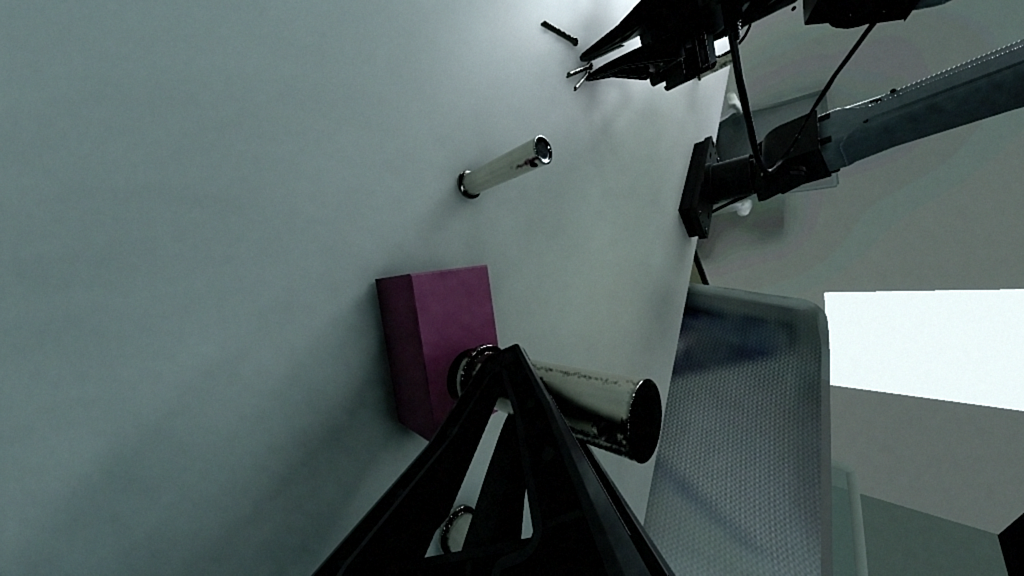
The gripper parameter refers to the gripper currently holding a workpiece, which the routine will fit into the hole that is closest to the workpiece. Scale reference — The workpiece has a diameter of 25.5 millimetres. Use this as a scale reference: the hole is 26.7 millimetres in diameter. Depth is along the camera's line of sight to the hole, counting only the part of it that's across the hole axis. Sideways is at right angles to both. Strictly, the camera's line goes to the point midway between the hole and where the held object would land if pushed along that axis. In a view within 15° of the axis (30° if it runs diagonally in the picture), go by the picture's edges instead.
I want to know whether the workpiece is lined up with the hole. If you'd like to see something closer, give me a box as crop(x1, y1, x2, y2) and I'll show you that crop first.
crop(330, 156, 750, 576)
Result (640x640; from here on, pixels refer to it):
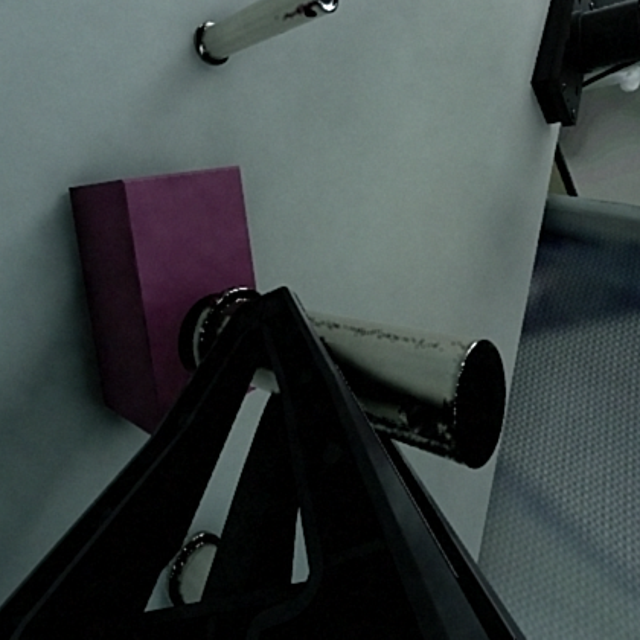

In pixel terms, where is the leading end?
(233, 335)

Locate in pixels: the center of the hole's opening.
(215, 336)

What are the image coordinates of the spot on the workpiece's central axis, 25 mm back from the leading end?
(303, 354)

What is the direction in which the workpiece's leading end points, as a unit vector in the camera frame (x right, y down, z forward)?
[-0.69, 0.04, 0.72]

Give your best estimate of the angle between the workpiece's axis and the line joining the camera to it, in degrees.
40.2

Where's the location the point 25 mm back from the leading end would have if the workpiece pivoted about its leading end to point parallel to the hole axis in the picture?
(303, 355)

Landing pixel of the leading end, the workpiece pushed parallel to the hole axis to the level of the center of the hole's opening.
(184, 322)

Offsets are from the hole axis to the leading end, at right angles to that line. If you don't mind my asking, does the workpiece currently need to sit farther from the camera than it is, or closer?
farther

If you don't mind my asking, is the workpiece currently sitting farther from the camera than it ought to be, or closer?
closer

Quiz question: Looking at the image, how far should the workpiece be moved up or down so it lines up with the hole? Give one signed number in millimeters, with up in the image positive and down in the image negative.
-1.4 mm

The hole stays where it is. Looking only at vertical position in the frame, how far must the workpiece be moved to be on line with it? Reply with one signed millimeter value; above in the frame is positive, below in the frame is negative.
-1.4 mm

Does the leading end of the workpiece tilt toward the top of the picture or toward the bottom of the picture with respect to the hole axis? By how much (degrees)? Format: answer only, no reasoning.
0.2° down
